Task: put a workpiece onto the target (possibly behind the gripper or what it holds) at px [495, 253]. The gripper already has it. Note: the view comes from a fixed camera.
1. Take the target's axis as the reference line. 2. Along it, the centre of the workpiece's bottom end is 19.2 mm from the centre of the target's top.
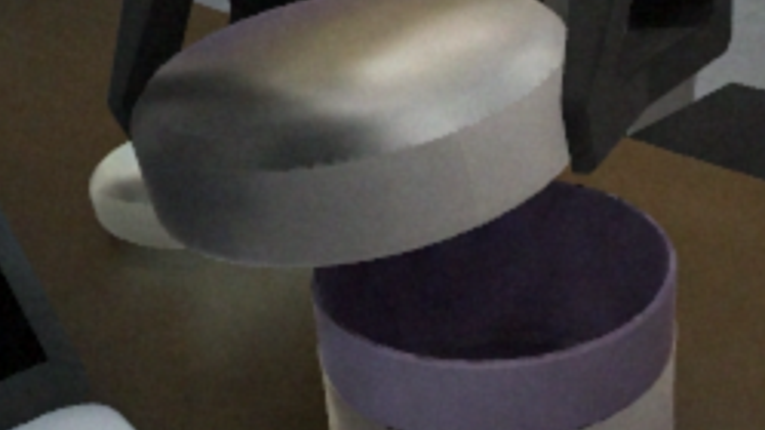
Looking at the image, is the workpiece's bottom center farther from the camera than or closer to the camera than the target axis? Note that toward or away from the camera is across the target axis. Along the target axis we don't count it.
farther
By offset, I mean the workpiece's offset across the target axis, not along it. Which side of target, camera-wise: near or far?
Far.
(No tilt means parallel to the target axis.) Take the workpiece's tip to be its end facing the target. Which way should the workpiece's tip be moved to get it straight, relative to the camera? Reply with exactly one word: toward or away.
toward
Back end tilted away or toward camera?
toward
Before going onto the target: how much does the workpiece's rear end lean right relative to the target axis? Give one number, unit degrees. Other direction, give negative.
-7
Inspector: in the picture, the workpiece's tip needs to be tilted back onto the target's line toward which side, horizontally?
Left
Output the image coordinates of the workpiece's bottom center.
[377, 147]
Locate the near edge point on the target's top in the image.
[517, 365]
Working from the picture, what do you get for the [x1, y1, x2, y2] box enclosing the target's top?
[311, 176, 676, 364]
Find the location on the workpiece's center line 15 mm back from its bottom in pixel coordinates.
[355, 64]
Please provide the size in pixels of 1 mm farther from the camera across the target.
2.9
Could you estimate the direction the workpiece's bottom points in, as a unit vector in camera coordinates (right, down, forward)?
[0.12, 0.83, 0.54]
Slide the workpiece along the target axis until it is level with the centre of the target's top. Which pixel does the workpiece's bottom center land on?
[389, 246]
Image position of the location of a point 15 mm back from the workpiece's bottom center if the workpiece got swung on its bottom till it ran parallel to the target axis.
[366, 60]
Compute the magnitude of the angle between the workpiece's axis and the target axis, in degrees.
8°
